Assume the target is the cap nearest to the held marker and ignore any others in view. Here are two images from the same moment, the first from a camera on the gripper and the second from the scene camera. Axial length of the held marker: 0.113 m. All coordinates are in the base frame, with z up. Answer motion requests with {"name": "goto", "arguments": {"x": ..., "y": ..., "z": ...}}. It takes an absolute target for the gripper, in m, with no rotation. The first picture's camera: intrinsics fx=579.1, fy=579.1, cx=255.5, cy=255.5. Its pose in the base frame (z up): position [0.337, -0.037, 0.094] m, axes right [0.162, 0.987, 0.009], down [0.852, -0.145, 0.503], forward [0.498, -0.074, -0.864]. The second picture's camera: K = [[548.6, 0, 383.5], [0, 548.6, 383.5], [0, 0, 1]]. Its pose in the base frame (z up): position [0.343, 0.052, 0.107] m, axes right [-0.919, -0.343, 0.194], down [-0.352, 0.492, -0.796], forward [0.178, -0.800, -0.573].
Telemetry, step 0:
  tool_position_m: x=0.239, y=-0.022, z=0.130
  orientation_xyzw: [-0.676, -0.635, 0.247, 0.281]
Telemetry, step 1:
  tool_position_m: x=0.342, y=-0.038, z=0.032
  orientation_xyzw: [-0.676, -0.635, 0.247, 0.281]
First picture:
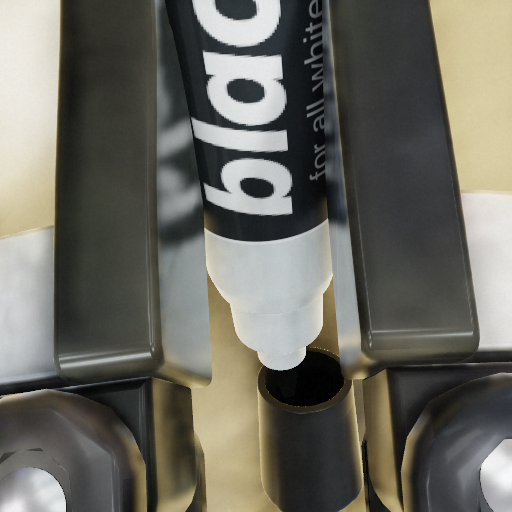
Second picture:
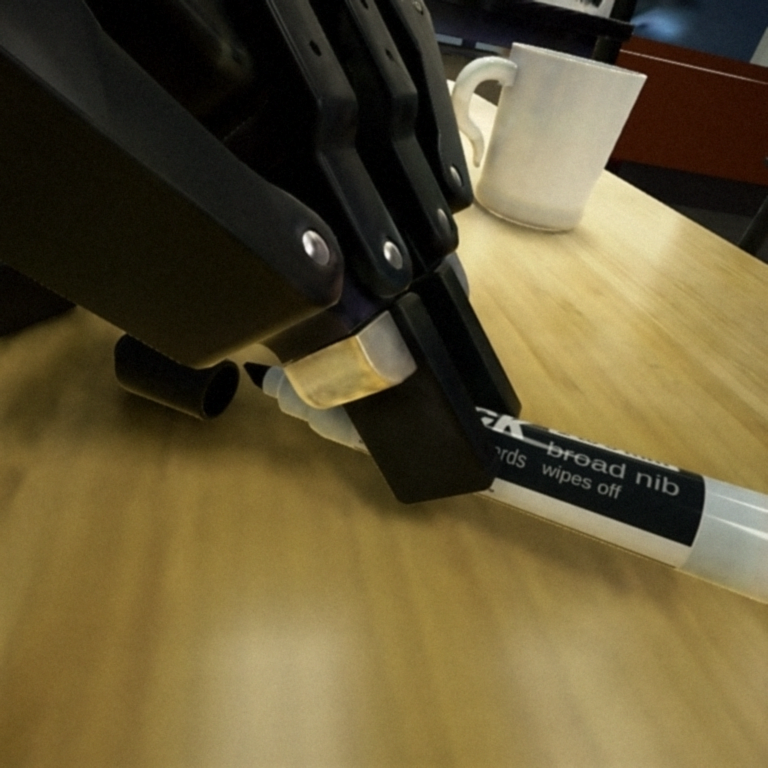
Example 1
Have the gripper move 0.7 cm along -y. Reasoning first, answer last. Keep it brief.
Now at x=0.342, y=-0.038, z=0.032
Move by x=0.000, y=-0.007, z=0.000
x: 0.342 + 0.000 = 0.342
y: -0.038 - 0.007 = -0.045
z: 0.032 + 0.000 = 0.032
Answer: {"name": "goto", "arguments": {"x": 0.342, "y": -0.045, "z": 0.032}}
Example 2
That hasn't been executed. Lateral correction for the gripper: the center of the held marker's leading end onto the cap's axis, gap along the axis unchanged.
{"name": "goto", "arguments": {"x": 0.342, "y": -0.035, "z": 0.025}}
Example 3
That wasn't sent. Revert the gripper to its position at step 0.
{"name": "goto", "arguments": {"x": 0.239, "y": -0.022, "z": 0.130}}
